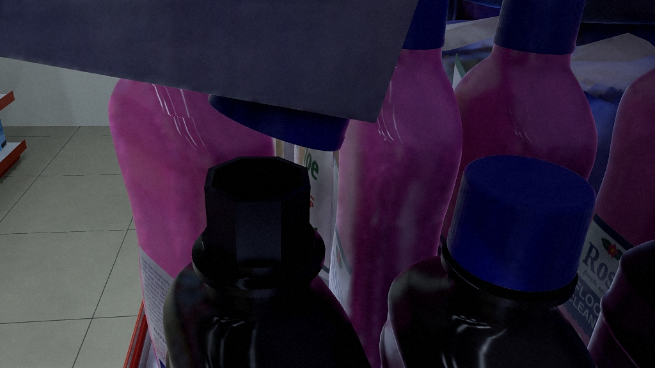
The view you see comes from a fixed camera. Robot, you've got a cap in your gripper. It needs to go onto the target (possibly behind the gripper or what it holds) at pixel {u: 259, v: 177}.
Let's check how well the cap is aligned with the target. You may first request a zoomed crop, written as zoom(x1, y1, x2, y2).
zoom(180, 0, 440, 260)
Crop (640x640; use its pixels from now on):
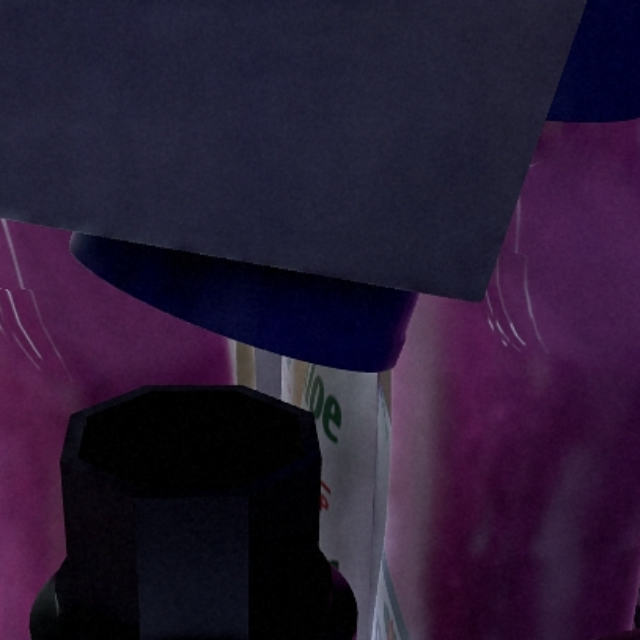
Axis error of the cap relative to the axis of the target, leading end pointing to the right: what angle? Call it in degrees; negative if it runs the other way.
-19
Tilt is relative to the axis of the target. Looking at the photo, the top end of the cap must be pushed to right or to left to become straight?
left
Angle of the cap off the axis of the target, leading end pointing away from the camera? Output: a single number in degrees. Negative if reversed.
-9
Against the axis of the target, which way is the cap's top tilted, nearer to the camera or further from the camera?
Further
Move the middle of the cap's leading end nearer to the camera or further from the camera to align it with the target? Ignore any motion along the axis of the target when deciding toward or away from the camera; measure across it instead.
Nearer
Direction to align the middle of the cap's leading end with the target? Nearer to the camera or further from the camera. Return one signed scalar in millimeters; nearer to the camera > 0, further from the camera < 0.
1.5
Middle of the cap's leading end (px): (236,303)
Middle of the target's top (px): (194,435)
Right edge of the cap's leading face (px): (393,359)
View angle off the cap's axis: 79 degrees
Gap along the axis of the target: 11.5 mm
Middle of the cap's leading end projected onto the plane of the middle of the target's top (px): (236,428)
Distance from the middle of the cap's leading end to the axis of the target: 3.9 mm
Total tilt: 21 degrees
